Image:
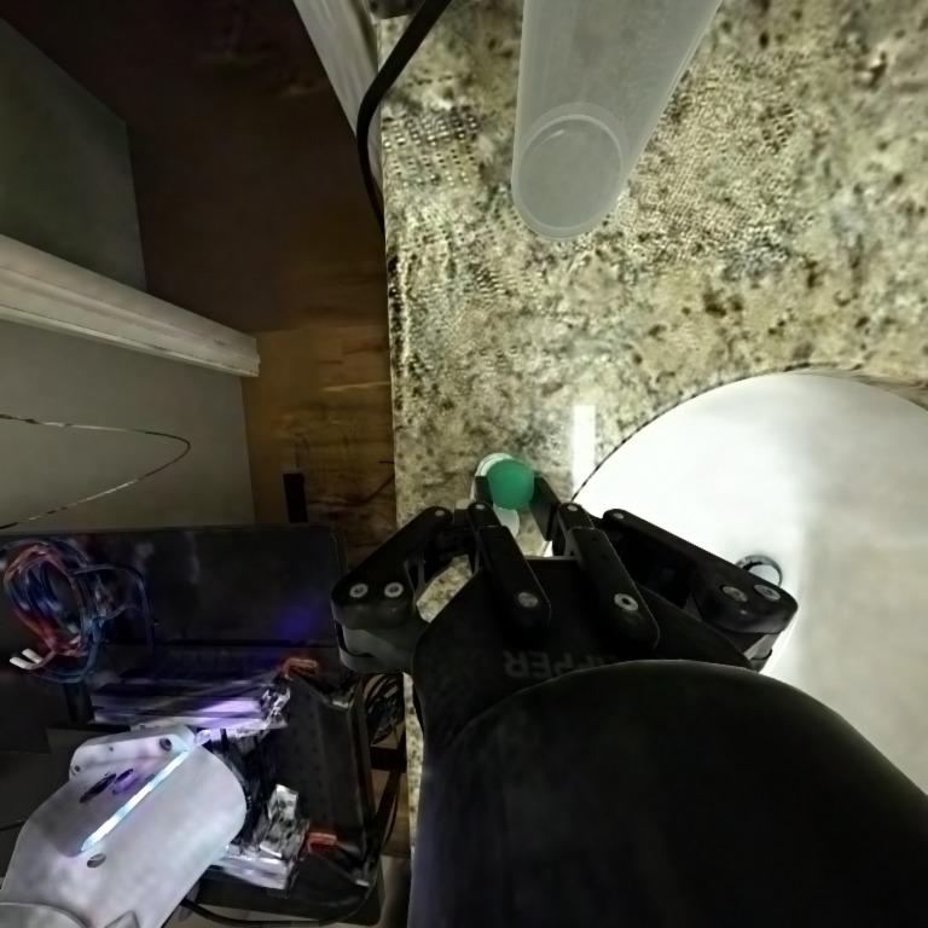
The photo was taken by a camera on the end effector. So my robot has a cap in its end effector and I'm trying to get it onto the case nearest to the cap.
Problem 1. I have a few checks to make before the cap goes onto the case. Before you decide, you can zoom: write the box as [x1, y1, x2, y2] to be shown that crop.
[430, 420, 560, 550]
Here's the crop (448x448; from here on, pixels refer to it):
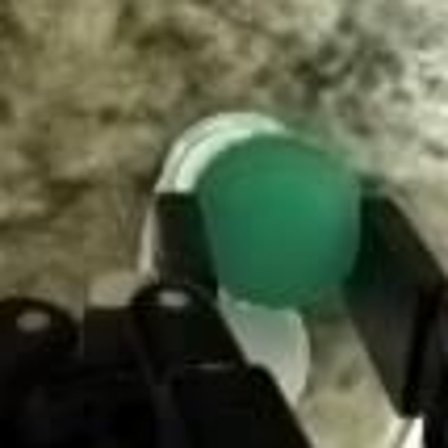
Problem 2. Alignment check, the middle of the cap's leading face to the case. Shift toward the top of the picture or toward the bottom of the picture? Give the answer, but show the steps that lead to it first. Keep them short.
Leading end at (271, 217), case at (238, 193)
Gap along the axis ≈ 5.8 mm
Pushed straight on, it lands at (269, 211)
Its miss has a component of 17.7 px toward the bottom of the picture
Scale that way ≈ 5.24 px/mm
Offset = 17.7 / 5.24 = 3.4 mm
=> Up
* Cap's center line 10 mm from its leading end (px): (278, 233)
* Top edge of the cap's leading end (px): (273, 131)
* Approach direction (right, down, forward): [0.11, -0.10, 0.99]
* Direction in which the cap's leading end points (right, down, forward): [0.04, -0.21, 0.98]
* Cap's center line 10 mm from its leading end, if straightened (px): (274, 227)
